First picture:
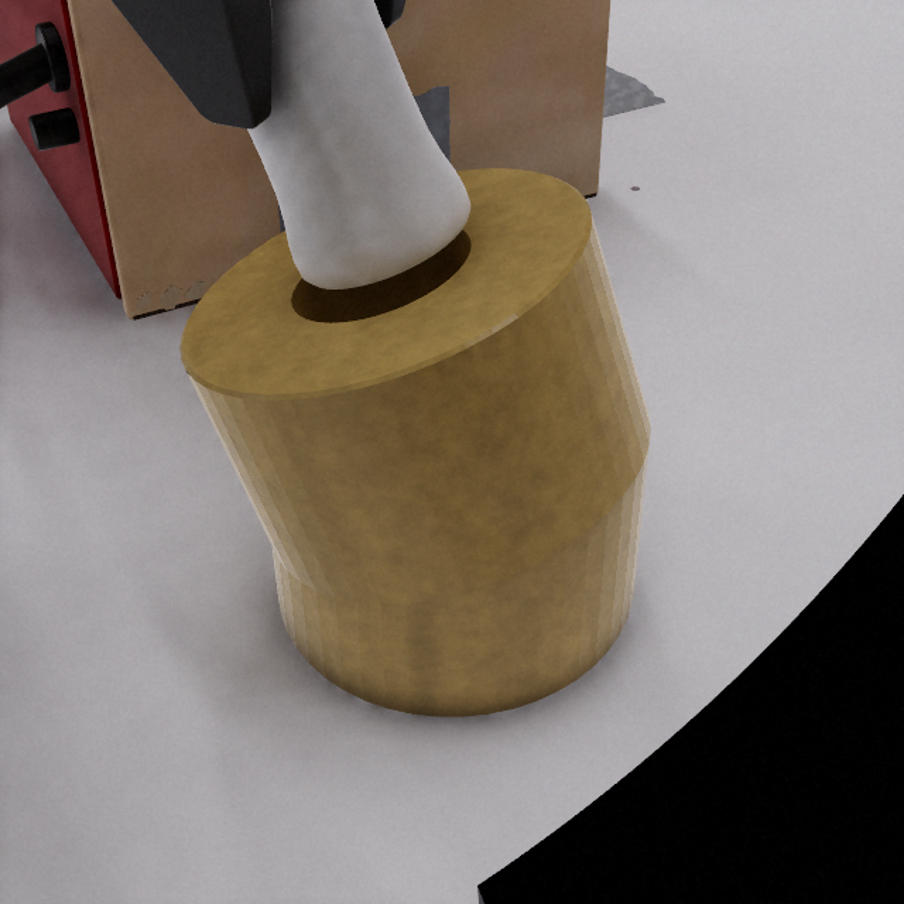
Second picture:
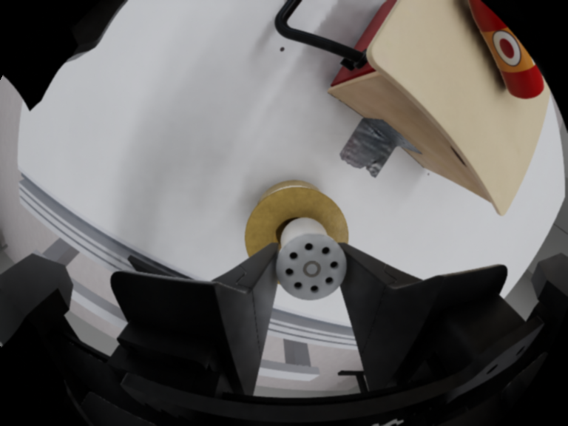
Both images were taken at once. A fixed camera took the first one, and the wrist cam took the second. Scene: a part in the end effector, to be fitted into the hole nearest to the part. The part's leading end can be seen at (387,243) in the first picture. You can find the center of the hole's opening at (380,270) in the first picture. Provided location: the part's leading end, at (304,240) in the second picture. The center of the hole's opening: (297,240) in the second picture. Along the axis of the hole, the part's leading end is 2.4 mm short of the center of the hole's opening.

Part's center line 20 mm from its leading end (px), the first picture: (339,134)
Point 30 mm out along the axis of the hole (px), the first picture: (315,100)
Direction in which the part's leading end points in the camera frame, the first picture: [0.36, 0.79, 0.50]
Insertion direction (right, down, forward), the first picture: [0.30, 0.79, 0.53]
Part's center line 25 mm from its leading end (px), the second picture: (306,250)
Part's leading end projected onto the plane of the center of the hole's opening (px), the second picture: (303,239)
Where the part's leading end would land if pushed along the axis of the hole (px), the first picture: (392,256)
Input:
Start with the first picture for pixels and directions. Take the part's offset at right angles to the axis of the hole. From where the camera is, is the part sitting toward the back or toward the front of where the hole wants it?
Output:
back
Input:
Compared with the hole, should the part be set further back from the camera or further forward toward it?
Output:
Further forward
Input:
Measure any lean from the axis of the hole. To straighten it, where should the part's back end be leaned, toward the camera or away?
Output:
It should be leaned toward the camera.
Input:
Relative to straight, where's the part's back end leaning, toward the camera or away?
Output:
It's leaning away from the camera.
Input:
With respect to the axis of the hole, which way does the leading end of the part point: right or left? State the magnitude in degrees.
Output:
3° right
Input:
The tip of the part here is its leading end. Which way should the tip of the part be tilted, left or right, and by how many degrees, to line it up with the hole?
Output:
Left, 3 degrees
